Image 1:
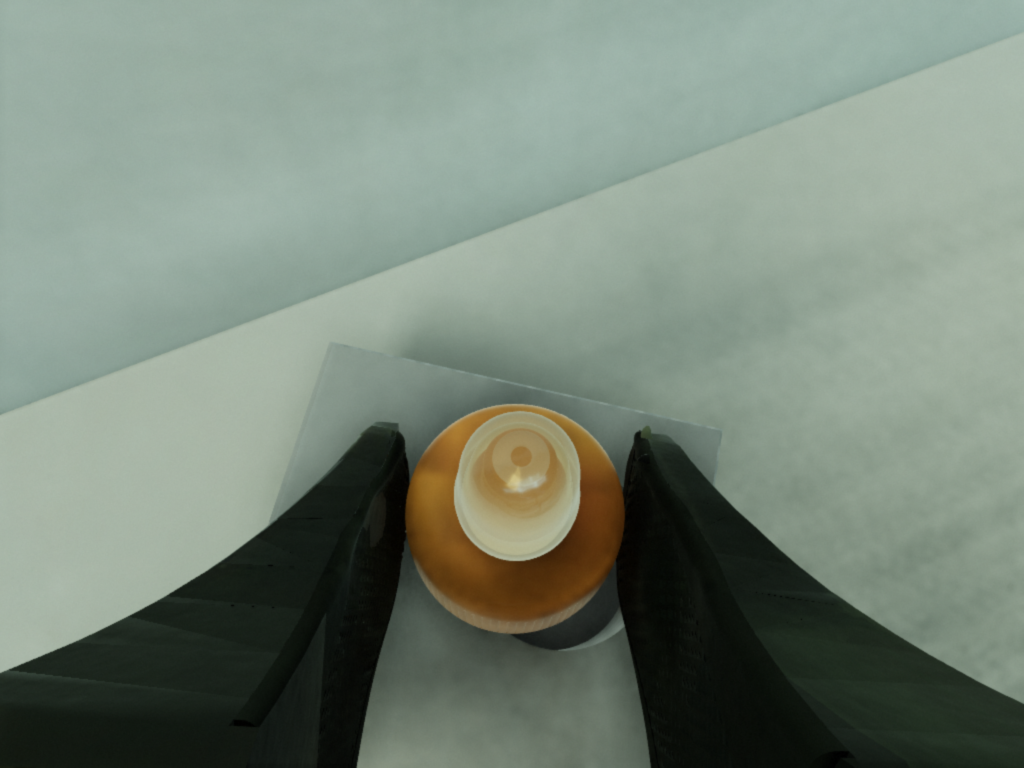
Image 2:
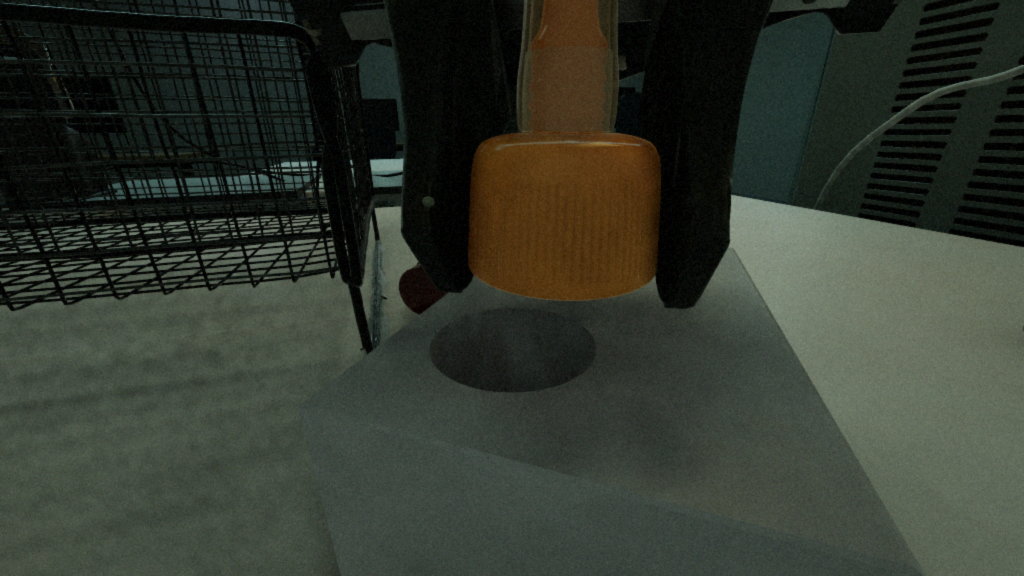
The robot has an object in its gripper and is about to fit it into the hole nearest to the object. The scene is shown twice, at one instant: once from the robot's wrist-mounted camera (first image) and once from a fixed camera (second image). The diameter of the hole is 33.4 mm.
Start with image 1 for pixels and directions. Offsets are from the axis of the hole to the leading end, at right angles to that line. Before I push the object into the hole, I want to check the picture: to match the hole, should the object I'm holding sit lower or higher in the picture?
lower
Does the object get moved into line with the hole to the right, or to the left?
right
